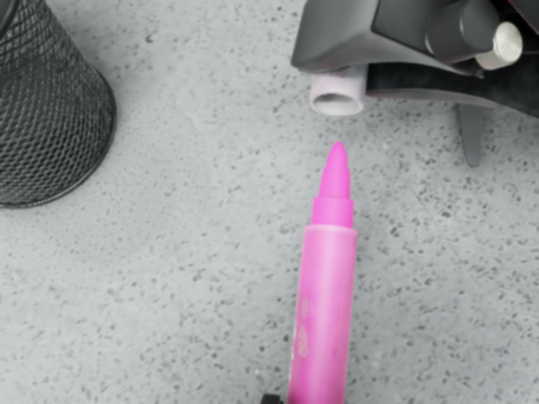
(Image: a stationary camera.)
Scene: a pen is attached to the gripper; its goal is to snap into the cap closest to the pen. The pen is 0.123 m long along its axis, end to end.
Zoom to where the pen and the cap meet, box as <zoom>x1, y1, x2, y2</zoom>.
<zoom>250, 80, 430, 260</zoom>
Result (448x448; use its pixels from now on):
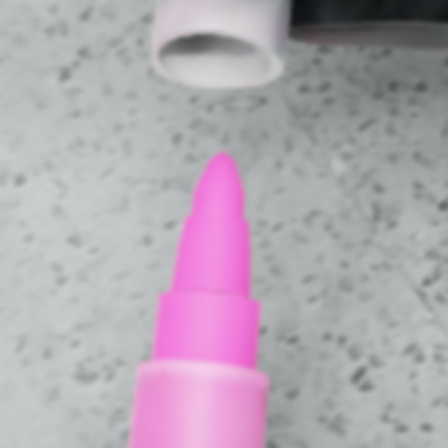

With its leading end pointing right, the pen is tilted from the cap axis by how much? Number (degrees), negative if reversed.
-1.4

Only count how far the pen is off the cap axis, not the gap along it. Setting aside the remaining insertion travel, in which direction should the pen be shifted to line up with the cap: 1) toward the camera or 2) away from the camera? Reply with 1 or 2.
1

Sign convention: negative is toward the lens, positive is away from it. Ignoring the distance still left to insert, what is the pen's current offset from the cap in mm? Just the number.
8

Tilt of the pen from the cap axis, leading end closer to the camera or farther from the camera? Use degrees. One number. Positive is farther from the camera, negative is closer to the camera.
-7.9

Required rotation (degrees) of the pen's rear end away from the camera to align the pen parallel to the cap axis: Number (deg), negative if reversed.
-7.9

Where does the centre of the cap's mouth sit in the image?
[214, 61]

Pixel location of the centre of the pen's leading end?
[223, 153]

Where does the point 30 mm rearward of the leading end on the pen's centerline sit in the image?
[199, 413]

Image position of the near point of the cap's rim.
[216, 34]

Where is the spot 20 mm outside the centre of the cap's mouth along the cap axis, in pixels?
[193, 229]

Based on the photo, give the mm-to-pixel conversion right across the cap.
9.1

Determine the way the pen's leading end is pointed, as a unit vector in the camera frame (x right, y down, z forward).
[0.11, -0.98, 0.15]

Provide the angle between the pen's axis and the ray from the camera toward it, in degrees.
74.8 degrees

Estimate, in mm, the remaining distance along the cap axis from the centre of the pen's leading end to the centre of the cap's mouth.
7 mm

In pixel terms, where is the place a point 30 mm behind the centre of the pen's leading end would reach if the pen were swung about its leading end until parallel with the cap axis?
[193, 407]

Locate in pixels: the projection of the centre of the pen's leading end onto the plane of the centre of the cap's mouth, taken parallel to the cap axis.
[229, 94]
